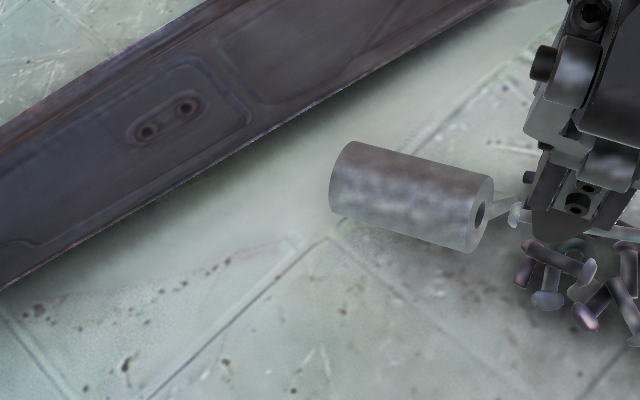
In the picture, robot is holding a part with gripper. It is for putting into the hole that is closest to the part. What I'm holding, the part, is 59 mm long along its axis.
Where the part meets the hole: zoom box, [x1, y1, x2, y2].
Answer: [420, 70, 640, 290]
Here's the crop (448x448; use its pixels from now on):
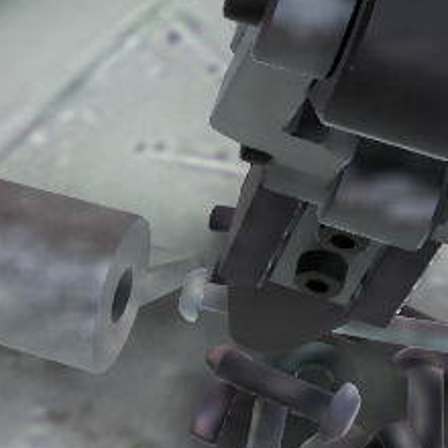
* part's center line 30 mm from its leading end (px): [409, 332]
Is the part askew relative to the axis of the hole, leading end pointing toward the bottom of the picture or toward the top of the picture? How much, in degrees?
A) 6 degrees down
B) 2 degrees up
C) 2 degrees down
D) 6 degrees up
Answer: A
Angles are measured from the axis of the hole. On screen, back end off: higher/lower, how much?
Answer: Higher, 6°
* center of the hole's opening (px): [122, 295]
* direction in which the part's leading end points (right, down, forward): [-0.93, -0.17, 0.32]
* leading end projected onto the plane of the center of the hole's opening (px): [129, 278]
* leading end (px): [179, 292]
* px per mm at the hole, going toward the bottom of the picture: 7.3
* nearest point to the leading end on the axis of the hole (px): [172, 309]
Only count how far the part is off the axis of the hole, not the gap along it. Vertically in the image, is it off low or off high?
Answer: High
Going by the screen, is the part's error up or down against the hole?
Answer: The error is up on the screen.
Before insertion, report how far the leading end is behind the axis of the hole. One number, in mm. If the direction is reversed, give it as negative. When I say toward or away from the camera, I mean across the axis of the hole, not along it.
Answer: 1
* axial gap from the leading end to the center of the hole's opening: 7 mm
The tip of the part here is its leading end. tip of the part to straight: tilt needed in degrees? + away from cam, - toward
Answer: +5°
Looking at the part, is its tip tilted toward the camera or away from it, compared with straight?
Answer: toward
